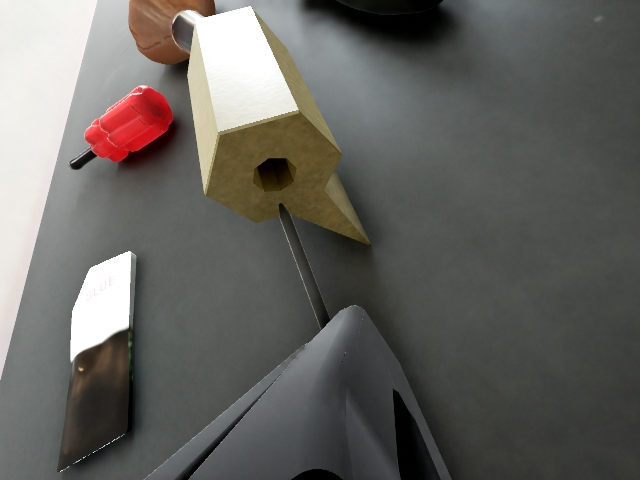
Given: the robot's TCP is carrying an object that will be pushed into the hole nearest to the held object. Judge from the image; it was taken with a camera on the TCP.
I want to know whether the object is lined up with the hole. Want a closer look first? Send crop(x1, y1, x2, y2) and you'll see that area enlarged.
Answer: crop(170, 100, 430, 360)
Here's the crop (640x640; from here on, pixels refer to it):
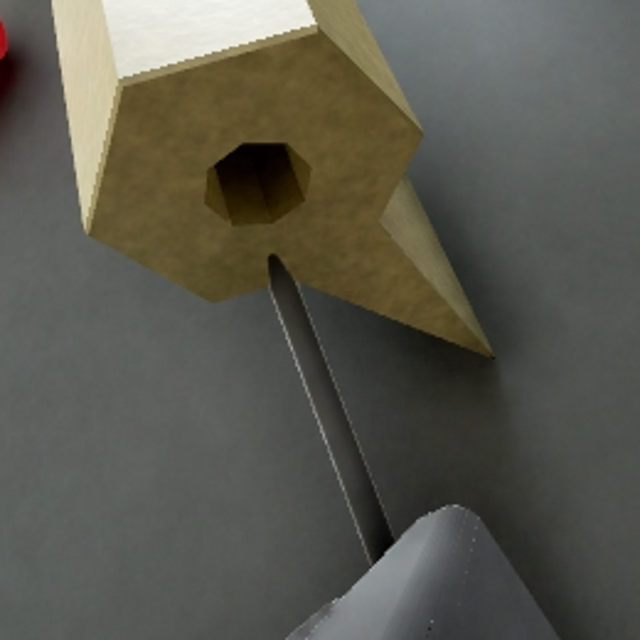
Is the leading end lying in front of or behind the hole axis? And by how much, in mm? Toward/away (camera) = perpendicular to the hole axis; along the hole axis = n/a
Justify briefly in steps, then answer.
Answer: Leading end at (271, 255), hole at (258, 185)
Gap along the axis ≈ 2.4 mm
Pushed straight in, it lands at (265, 234)
Its miss has a component of 48.6 px away from the viewer
Scale that way ≈ 9.48 px/mm
Offset = 48.6 / 9.48 = 5.1 mm
Answer: 5.1 mm behind
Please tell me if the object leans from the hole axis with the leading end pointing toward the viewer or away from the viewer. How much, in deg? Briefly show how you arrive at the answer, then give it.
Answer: Leading end at (271, 255)
20 mm back along its center line: (360, 492)
If it were straight, that would be at (340, 472)
The difference has a component of 34.2 px away from the viewer
At about 6.94 px/mm, that's 34.2 / 6.94 = 4.9 mm
Its rear end leans asin(4.9 / 20) = 14° that way, so its leading end points toward the viewer
Answer: 14° toward
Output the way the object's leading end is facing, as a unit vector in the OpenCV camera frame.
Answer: [-0.35, -0.86, 0.36]
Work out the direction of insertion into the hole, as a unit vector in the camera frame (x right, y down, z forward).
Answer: [-0.29, -0.76, 0.58]
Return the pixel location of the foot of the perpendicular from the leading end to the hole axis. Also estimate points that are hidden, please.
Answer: (265, 207)
